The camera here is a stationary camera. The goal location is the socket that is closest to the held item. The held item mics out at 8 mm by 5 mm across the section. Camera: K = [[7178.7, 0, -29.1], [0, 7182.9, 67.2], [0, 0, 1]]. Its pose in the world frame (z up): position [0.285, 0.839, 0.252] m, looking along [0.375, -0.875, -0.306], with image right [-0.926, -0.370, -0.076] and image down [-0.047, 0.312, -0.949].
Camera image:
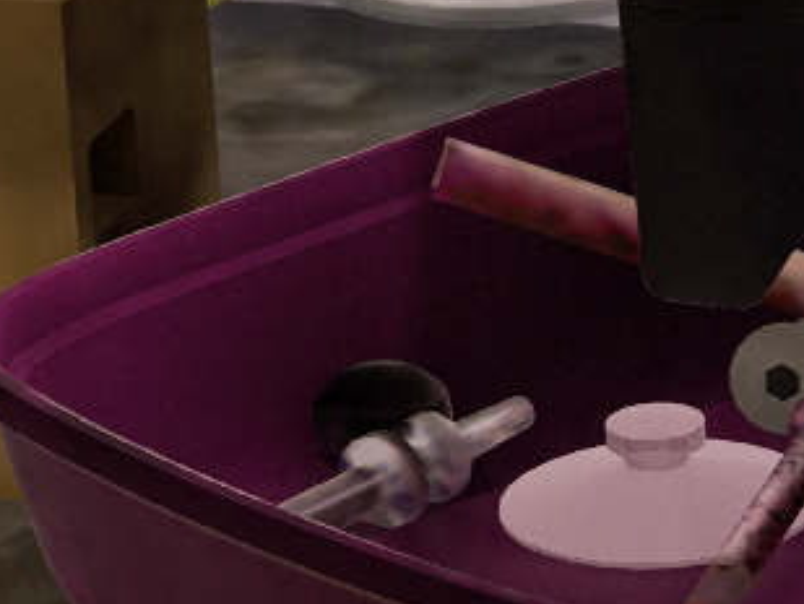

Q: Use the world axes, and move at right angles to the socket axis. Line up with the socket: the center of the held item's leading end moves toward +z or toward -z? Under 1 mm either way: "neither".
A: -z
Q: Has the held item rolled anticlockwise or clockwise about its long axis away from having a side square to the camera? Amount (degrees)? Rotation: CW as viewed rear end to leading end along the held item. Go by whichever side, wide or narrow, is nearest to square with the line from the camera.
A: 7.5° anticlockwise
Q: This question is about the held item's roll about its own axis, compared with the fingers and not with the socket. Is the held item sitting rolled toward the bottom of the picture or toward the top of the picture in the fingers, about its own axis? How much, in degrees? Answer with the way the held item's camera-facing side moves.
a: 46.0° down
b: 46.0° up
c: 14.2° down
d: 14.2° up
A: d
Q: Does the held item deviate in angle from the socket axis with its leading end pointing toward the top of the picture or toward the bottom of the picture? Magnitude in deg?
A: 14.7° up
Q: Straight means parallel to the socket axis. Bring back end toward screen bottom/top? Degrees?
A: Toward screen top, 14.7°
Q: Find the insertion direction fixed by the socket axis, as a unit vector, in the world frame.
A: [1.00, 0.00, 0.00]
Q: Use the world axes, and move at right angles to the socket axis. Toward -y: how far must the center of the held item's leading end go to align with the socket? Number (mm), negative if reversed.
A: -0.5
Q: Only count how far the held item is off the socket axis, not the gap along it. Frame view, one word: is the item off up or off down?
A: up
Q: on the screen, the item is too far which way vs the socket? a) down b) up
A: b
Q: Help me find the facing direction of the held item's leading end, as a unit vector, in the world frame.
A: [0.90, 0.26, 0.36]
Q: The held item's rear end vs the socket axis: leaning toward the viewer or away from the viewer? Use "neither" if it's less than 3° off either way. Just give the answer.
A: away
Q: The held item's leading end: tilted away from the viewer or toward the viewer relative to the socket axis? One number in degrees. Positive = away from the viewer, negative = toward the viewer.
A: -22.1
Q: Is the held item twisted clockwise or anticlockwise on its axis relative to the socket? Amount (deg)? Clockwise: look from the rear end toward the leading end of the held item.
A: 14.4° clockwise
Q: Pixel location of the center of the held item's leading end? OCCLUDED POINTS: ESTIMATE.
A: (440, 166)
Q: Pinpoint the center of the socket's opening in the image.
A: (114, 170)
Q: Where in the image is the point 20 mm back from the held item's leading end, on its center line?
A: (642, 232)
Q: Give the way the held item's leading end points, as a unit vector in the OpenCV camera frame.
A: [-0.95, -0.31, 0.00]
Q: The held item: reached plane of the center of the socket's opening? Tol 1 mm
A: no
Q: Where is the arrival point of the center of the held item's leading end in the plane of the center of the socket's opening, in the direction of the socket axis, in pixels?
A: (114, 149)
